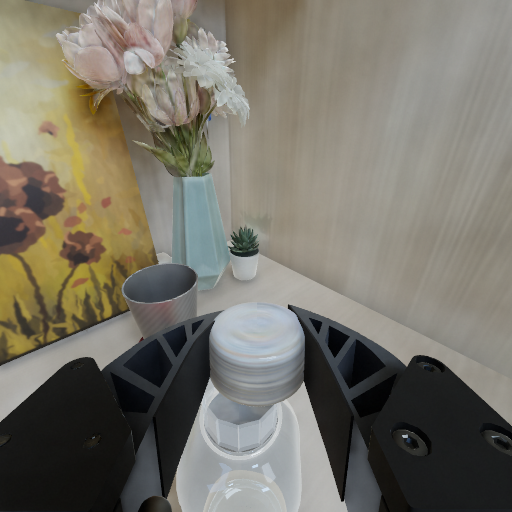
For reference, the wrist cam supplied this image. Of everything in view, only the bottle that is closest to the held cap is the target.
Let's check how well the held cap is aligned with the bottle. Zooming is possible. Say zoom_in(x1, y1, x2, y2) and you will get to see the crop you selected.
zoom_in(160, 300, 340, 480)
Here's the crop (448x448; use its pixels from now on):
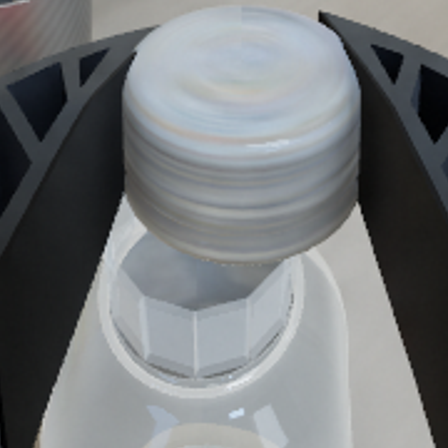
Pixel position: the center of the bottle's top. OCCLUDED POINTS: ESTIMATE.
(201, 213)
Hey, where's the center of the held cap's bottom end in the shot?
(242, 162)
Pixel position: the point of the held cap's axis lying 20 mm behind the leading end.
(241, 64)
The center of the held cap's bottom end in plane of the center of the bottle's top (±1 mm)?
no
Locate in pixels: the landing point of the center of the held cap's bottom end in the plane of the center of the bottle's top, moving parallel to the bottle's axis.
(241, 199)
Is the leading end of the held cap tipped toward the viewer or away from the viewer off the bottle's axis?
toward
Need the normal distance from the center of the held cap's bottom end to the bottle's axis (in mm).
8 mm
